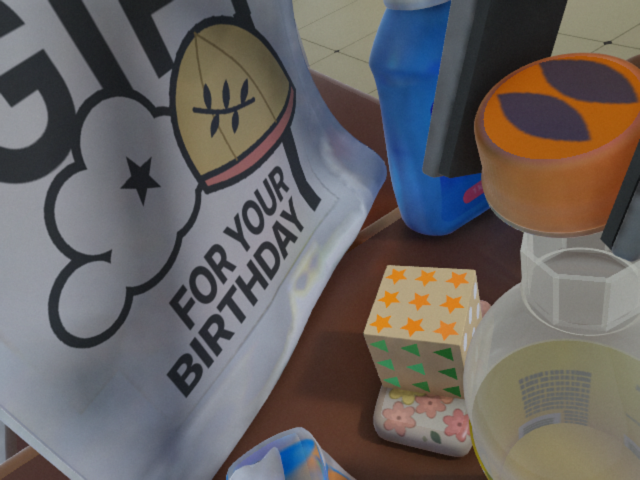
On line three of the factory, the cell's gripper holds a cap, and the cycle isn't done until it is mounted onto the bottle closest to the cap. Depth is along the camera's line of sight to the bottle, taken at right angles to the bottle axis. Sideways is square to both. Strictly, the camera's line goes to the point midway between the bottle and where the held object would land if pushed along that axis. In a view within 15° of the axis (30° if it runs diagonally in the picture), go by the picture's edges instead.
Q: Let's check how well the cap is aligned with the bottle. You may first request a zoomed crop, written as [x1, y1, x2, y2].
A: [330, 0, 640, 310]
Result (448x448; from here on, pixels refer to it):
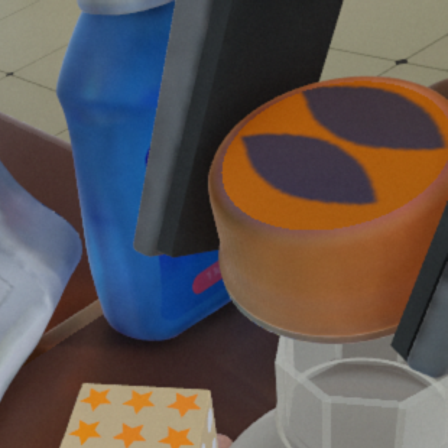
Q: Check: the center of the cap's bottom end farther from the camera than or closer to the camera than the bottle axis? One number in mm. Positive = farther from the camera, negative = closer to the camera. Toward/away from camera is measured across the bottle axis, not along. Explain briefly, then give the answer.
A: Leading end at (340, 252), bottle at (368, 343)
Gap along the axis ≈ 16.6 mm
Pushed straight on, it lands at (338, 334)
Its miss has a component of 7.6 px farther from the camera
Scale that way ≈ 4.24 px/mm
Offset = 7.6 / 4.24 = 1.8 mm
Answer: 1.8
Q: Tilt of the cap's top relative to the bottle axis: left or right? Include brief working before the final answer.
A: Leading end at (340, 252)
10 mm back along its center line: (335, 205)
If it were straight, that would be at (341, 194)
The difference has a component of 5.7 px left
At about 7.94 px/mm, that's 5.7 / 7.94 = 0.7 mm
Its top leans asin(0.7 / 10) = 4° that way, so its leading end points right
Answer: left
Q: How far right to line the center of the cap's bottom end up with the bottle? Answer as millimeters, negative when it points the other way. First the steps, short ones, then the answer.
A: Leading end at (340, 252), bottle at (368, 343)
Gap along the axis ≈ 16.6 mm
Pushed straight on, it lands at (338, 334)
Its miss has a component of 29.8 px left
Scale that way ≈ 6.96 px/mm
Offset = 29.8 / 6.96 = 4.3 mm
Answer: 4.3
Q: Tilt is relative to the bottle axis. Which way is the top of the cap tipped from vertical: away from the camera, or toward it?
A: toward
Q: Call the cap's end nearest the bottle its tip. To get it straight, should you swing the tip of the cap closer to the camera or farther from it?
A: closer
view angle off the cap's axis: 41 degrees
